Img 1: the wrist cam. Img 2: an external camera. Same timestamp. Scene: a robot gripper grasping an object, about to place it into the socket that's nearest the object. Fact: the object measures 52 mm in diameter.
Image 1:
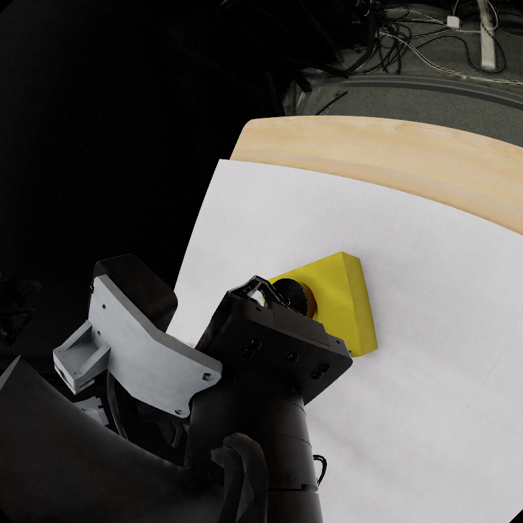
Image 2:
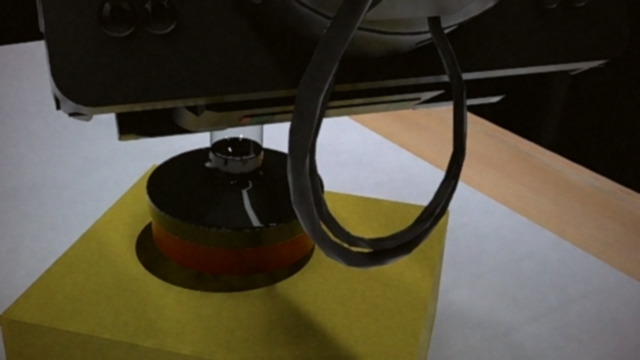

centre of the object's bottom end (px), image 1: (294, 305)
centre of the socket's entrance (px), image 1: (295, 312)
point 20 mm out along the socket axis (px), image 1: (282, 312)
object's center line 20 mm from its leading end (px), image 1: (281, 305)
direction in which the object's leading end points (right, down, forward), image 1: [0.69, 0.14, 0.71]
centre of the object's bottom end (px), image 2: (235, 229)
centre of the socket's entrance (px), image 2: (226, 241)
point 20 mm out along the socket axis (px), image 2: (225, 181)
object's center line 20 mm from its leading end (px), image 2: (236, 170)
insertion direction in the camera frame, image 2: [-0.04, 0.89, 0.45]
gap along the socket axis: 0.9 mm
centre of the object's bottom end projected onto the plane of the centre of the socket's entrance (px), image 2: (235, 231)
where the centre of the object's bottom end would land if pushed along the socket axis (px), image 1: (294, 305)
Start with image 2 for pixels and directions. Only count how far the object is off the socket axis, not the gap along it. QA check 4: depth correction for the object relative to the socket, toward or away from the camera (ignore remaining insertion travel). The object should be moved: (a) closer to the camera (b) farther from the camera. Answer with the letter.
a
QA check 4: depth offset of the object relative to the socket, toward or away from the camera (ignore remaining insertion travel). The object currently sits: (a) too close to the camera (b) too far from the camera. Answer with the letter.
b
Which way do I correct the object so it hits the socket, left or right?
left
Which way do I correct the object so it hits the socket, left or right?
left
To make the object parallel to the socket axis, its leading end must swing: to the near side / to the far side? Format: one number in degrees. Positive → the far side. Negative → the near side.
-1
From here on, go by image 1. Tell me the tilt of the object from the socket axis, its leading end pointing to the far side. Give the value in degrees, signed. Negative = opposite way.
1
